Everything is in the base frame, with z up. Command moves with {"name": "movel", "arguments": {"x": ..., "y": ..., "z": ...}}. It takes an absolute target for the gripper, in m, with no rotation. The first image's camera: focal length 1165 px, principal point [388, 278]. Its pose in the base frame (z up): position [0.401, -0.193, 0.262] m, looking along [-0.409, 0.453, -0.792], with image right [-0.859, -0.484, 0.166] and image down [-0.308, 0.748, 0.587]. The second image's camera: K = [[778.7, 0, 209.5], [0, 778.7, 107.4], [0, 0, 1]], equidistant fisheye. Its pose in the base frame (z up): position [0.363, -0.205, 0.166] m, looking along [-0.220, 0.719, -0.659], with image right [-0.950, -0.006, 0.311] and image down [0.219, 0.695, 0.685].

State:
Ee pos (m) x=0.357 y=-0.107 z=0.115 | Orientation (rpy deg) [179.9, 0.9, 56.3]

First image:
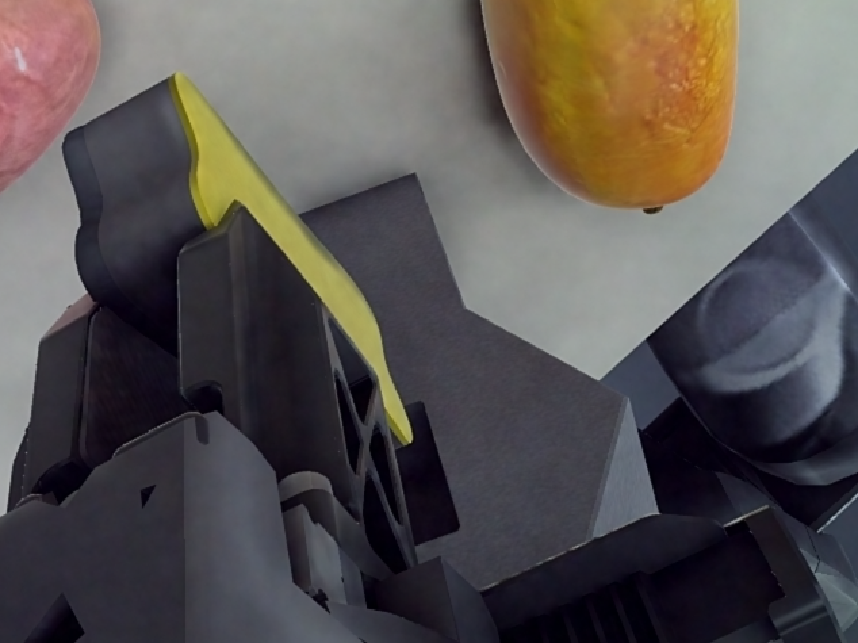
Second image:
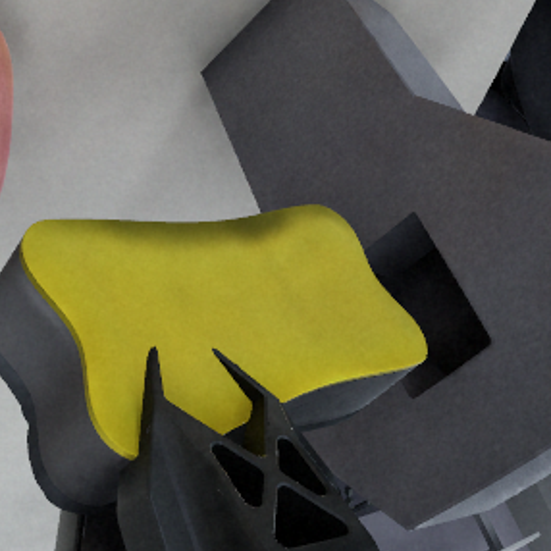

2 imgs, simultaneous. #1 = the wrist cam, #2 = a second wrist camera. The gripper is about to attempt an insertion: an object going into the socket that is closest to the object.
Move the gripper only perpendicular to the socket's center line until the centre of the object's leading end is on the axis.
{"name": "movel", "arguments": {"x": 0.357, "y": -0.107, "z": 0.110}}
